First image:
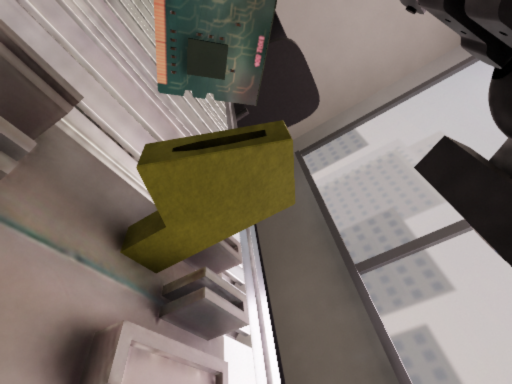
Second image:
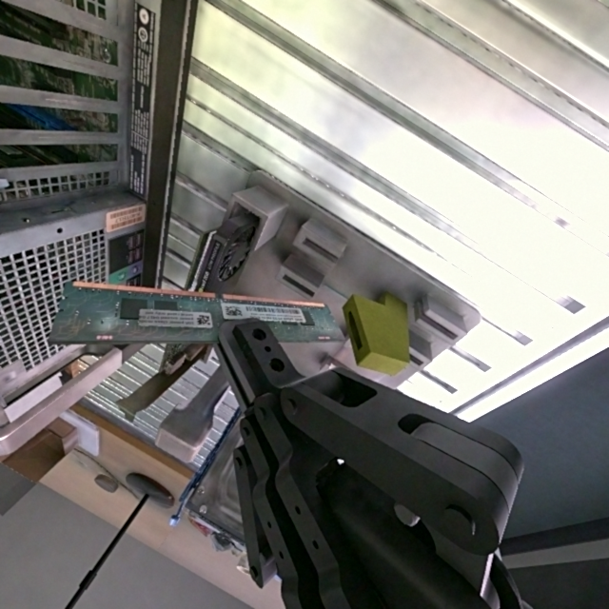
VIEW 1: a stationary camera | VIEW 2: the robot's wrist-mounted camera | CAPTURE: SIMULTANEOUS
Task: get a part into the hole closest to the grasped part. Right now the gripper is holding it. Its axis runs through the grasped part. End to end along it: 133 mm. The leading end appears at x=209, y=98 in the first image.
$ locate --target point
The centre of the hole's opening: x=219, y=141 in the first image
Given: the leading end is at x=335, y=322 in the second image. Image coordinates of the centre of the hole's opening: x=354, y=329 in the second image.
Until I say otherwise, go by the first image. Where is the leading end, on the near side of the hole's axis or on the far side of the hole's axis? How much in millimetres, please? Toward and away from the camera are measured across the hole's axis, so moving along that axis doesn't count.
far side, 1 mm

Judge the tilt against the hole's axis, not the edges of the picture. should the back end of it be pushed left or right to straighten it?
left

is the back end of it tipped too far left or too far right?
right
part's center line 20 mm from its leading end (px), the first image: x=214, y=26
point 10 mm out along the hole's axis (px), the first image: x=213, y=114
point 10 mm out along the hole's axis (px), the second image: x=341, y=325
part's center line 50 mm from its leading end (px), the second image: x=264, y=318
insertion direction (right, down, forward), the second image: [0.89, 0.30, 0.35]
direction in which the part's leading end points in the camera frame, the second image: [0.83, 0.07, 0.55]
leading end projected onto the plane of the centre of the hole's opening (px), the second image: x=354, y=328
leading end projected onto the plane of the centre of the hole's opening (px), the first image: x=219, y=140

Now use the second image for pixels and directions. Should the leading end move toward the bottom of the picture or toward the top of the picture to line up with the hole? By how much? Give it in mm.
down, 1 mm

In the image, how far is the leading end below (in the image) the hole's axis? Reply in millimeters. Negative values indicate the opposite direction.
-1
